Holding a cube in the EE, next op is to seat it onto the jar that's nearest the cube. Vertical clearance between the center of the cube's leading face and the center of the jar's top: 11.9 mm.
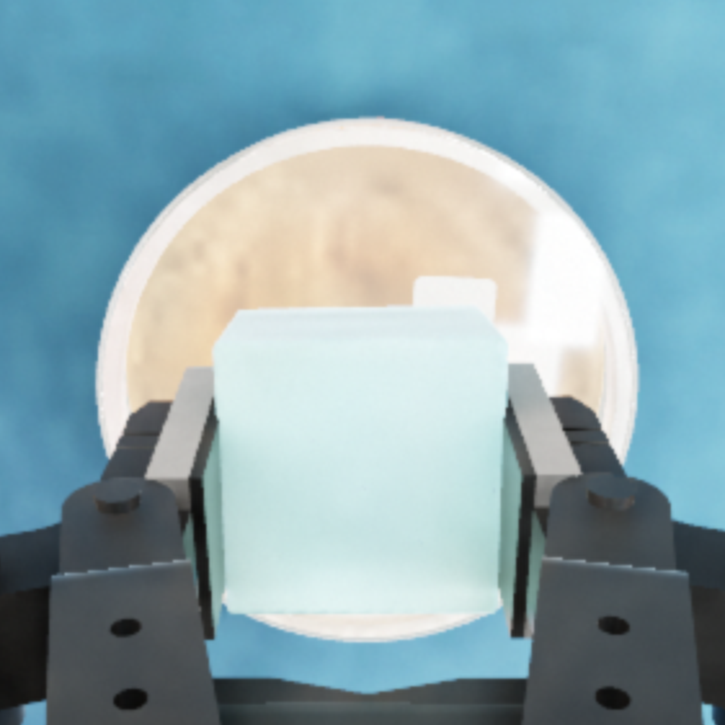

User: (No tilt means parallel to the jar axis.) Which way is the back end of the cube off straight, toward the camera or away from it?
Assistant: Toward the camera, by 4°.

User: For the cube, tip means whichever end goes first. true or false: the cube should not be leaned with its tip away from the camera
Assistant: true

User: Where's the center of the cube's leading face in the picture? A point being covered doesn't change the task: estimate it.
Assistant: (358, 425)

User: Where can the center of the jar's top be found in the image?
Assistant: (363, 403)

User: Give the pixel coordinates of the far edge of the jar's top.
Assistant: (368, 644)

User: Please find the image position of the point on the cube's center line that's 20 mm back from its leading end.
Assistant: (360, 460)

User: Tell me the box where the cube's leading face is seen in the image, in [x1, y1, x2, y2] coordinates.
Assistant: [236, 303, 479, 538]

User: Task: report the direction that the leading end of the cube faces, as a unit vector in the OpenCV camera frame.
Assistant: [0.04, -0.26, 0.97]

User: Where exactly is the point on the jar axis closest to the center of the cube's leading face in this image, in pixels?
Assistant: (364, 424)

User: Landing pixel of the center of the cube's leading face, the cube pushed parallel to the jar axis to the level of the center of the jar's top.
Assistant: (358, 403)
